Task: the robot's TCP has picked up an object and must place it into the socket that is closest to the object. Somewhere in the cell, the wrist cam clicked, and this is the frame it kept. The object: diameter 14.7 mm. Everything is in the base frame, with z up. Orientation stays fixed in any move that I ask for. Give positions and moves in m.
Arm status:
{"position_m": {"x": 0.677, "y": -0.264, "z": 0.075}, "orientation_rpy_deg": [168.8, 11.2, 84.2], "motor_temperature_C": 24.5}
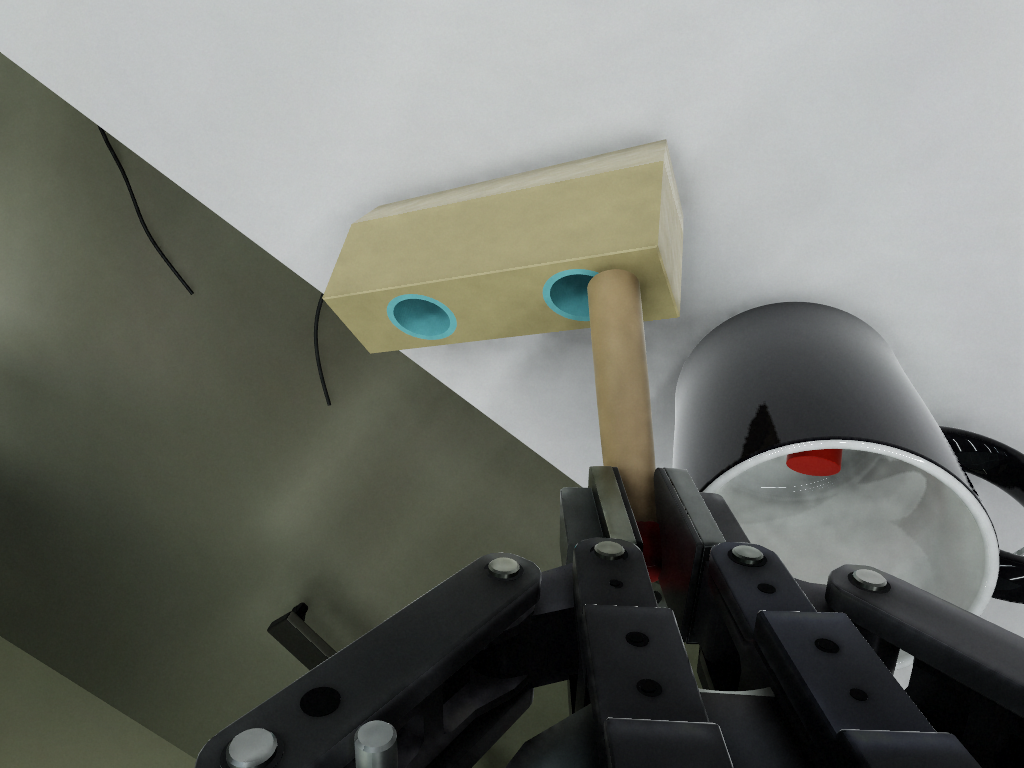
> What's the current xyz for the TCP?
{"x": 0.677, "y": -0.264, "z": 0.075}
